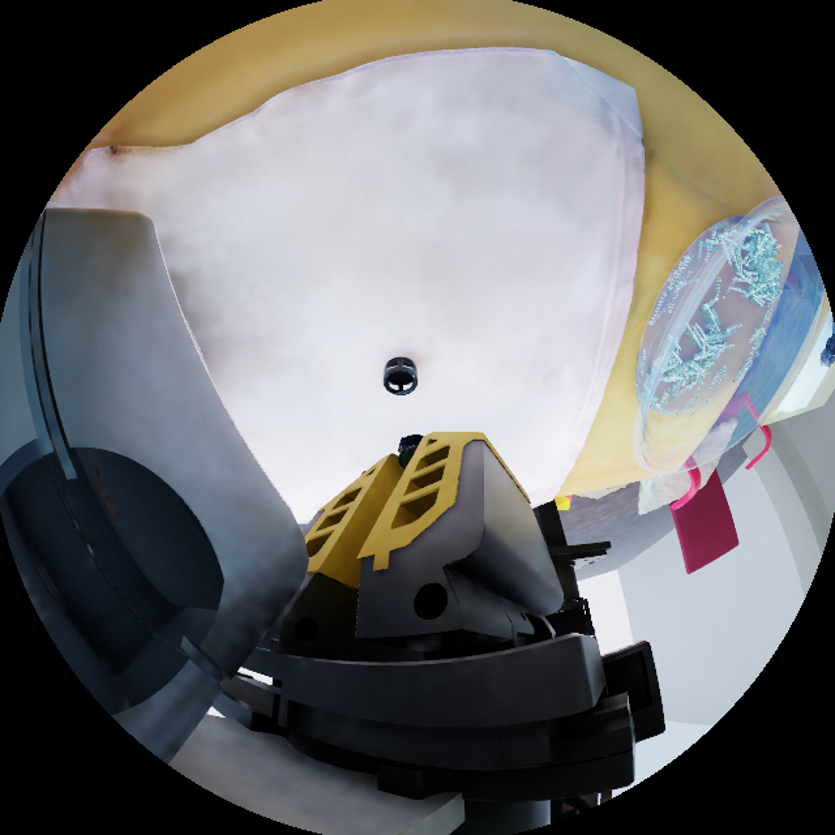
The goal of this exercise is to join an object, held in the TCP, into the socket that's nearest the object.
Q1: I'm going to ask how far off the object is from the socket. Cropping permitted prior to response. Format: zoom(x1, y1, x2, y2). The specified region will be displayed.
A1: zoom(340, 360, 490, 510)
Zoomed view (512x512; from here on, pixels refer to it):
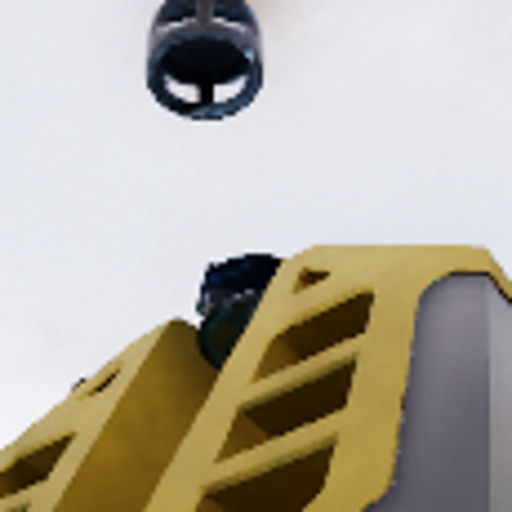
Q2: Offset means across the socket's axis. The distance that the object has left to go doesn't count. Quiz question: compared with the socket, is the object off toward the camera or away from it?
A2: Away from it
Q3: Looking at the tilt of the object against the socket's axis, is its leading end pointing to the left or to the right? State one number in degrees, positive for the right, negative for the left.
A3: 2
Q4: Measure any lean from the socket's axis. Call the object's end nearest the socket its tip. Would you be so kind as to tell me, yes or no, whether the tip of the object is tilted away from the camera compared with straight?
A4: Yes
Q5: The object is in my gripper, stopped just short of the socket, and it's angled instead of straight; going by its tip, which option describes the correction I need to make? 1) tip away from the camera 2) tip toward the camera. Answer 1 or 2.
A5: 2
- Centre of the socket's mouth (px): (204, 78)
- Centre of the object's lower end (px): (257, 294)
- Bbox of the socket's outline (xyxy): [154, 39, 254, 115]
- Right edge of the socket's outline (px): (254, 78)
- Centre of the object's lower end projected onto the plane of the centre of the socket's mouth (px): (252, 98)
